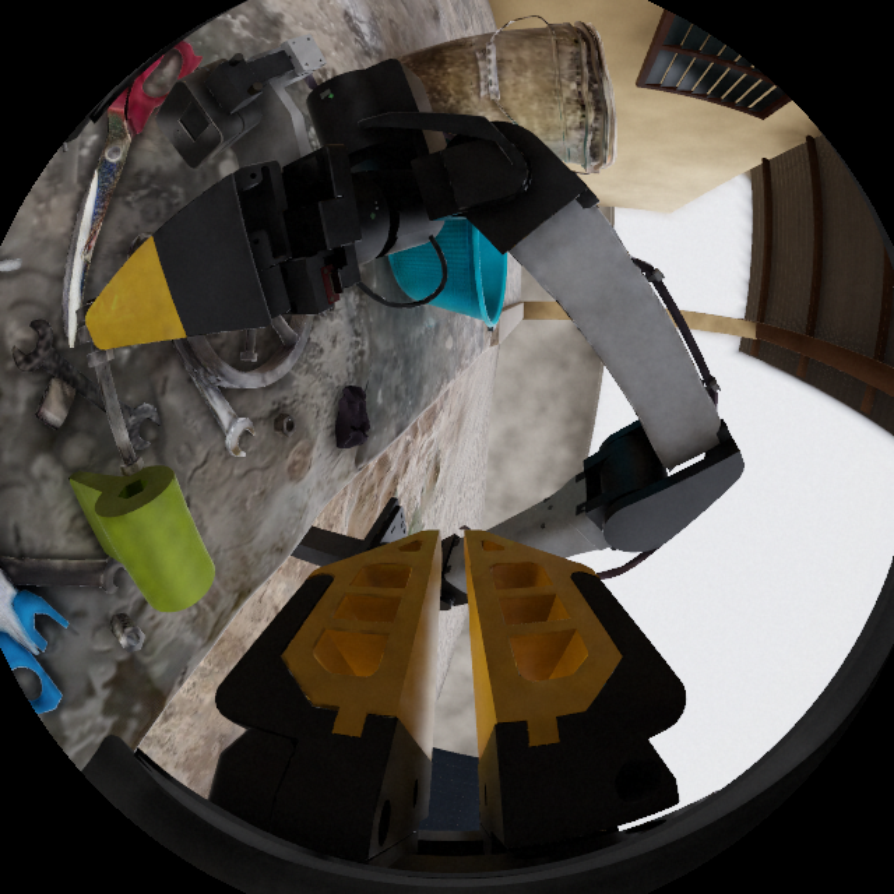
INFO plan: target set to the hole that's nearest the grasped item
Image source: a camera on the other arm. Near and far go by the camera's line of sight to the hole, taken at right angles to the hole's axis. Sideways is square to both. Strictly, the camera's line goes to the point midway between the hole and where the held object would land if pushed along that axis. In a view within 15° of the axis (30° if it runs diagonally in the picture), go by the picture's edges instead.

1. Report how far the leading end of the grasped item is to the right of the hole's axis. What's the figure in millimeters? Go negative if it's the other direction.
3.3
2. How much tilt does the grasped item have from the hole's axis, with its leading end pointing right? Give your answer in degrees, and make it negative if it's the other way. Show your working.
Leading end at (133, 470)
30 mm back along its center line: (110, 399)
If it were straight, that would be at (111, 399)
The difference has a component of 1.6 px left
At about 2.33 px/mm, that's 1.6 / 2.33 = 0.7 mm
Its rear end leans asin(0.7 / 30) = 1° that way, so its leading end points right
Answer: 1
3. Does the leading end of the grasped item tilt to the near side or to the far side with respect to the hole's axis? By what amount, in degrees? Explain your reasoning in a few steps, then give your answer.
If it were straight, the grasped item would be seen about 72° from end-on
It's seen about 72° from end-on
Its rear end leans 72 - 72 = 0°
Answer: 0 deg
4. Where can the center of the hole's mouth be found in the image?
(133, 488)
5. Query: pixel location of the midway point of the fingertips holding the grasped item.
(90, 330)
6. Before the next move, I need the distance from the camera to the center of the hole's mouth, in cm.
15.6 cm
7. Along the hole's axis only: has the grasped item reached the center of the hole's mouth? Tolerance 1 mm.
No
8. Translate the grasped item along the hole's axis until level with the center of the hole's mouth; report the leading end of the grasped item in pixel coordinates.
(138, 483)
